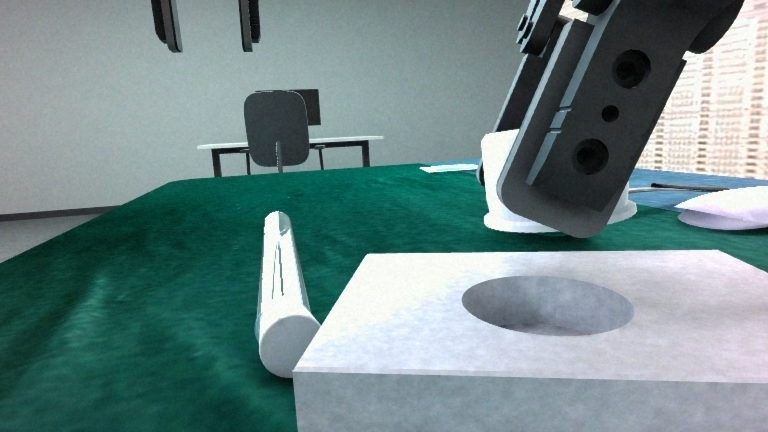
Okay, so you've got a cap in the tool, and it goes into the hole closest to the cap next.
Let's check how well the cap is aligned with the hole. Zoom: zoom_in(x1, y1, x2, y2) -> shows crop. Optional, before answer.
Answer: zoom_in(408, 72, 768, 432)
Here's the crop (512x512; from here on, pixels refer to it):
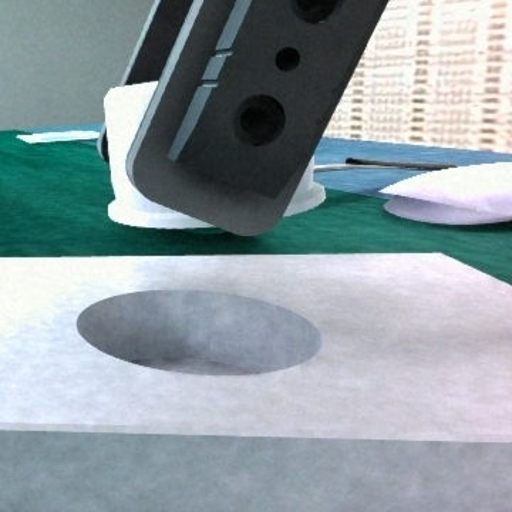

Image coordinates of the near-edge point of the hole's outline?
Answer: (190, 374)

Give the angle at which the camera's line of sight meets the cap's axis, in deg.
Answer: 79°

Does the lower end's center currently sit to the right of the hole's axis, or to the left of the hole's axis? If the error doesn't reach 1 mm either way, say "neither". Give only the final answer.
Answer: right

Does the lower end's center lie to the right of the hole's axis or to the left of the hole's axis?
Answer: right

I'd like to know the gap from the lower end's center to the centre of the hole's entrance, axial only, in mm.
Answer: 16.2 mm

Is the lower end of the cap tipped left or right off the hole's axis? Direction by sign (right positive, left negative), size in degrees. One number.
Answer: 6

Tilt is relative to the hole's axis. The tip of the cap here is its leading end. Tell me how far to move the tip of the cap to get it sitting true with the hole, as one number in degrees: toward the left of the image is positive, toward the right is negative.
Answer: 6°

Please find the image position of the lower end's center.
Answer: (211, 204)

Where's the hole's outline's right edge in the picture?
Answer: (321, 334)

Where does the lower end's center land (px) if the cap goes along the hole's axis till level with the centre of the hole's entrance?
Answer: (209, 294)

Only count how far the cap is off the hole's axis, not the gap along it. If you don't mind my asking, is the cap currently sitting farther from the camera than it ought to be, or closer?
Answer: farther

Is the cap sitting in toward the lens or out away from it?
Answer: out

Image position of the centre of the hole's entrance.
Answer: (192, 325)

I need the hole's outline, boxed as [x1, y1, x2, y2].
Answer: [76, 289, 321, 375]
